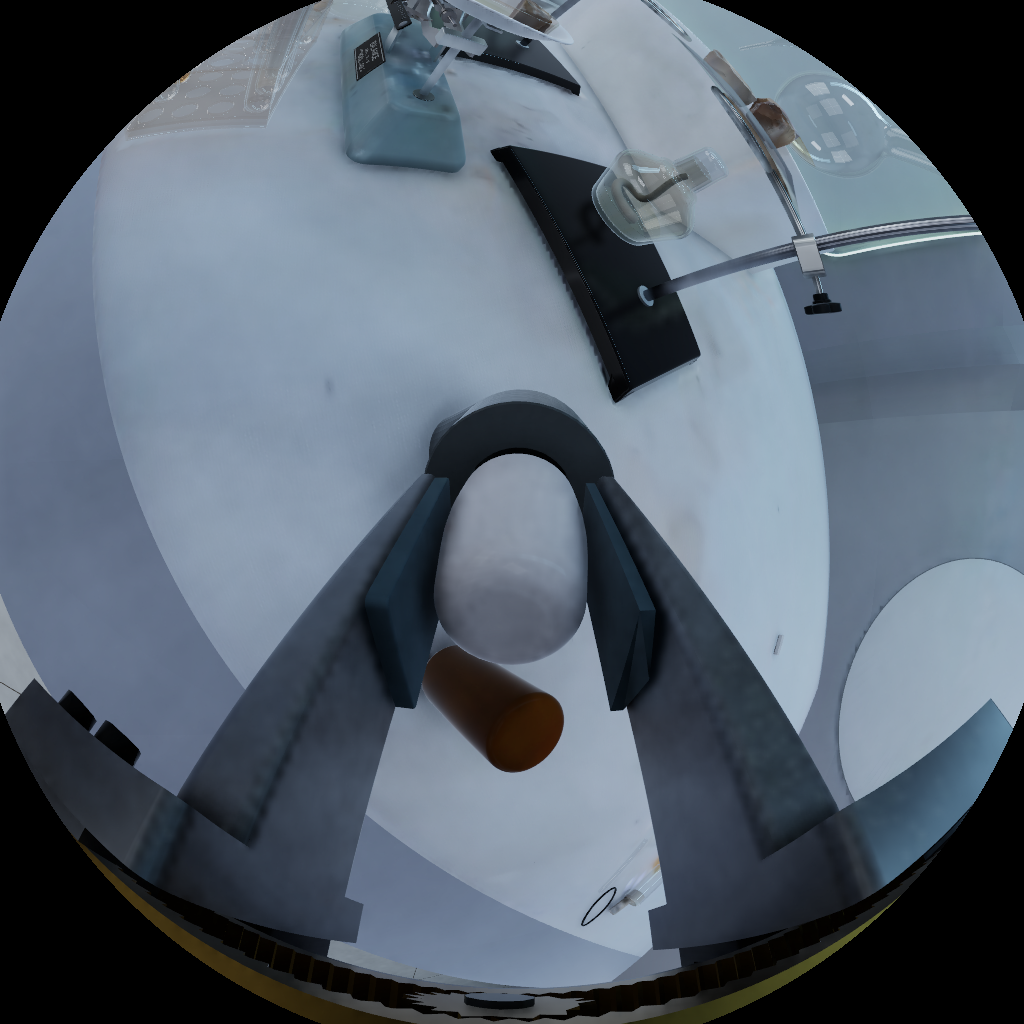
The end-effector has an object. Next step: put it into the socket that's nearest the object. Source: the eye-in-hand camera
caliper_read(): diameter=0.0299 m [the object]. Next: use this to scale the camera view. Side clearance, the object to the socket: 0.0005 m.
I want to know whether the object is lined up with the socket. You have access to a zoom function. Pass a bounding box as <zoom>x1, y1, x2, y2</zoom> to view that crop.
<zoom>400, 410, 720, 730</zoom>
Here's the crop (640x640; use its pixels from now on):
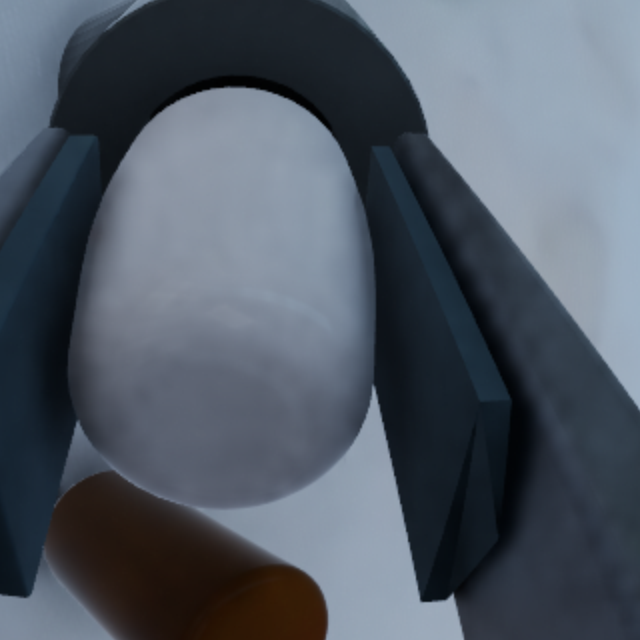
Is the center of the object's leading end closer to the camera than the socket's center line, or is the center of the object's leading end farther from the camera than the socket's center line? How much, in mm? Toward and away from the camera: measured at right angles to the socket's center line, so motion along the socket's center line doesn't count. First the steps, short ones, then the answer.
Leading end at (235, 201), socket at (237, 181)
Gap along the axis ≈ 12.0 mm
Pushed straight in, it lands at (237, 167)
Its miss has a component of 14.4 px closer to the camera
Scale that way ≈ 6.63 px/mm
Offset = 14.4 / 6.63 = 2.2 mm
Final answer: Closer, 2.2 mm
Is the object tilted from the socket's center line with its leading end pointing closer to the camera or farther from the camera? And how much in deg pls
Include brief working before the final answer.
If it were straight, the object would be seen about 24° from end-on
It's seen about 22° from end-on
Its tail end leans 24 - 22 = 2° closer to the camera, so its leading end points farther from the camera
Final answer: Farther, 2°
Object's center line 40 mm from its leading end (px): (218, 392)
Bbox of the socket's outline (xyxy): [129, 75, 346, 277]
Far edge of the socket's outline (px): (231, 277)
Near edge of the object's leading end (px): (241, 86)
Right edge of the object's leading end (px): (352, 208)
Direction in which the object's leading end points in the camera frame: [0.05, -0.37, 0.93]
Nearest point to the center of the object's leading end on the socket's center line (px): (235, 217)
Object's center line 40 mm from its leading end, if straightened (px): (224, 404)
